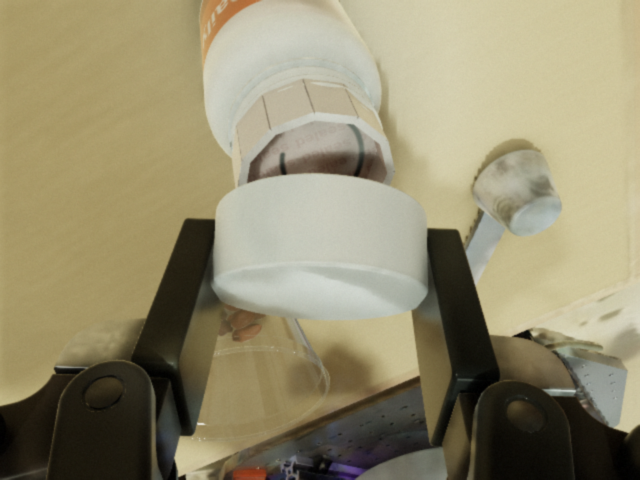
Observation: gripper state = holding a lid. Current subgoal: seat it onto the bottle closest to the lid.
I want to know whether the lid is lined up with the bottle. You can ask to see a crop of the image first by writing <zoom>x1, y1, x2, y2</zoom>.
<zoom>130, 30, 510, 410</zoom>
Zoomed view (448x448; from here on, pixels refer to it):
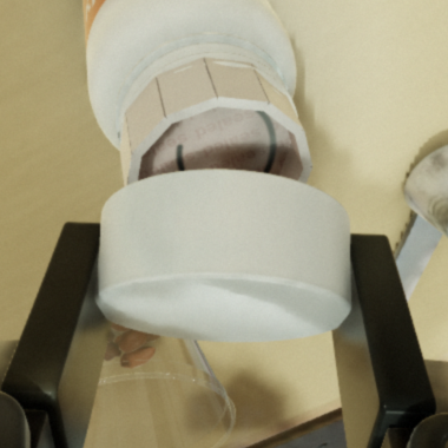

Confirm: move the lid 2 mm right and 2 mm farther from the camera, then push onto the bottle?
No. Swing the lid's back end 17° right and 21° closer to the camera, pivoting on its leading end. Then make that move, and guide it straight on.

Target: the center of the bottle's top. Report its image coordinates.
[220, 181]

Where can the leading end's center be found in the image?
[225, 226]

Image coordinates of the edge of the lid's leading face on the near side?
[189, 168]

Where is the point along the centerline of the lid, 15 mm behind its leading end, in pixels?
[222, 306]

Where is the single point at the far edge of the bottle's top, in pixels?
[239, 244]

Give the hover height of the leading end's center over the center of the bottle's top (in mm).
15 mm

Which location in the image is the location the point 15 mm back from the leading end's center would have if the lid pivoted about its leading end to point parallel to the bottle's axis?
[243, 287]

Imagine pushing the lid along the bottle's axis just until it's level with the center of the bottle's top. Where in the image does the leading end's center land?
[210, 175]

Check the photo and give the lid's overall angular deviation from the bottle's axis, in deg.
27°
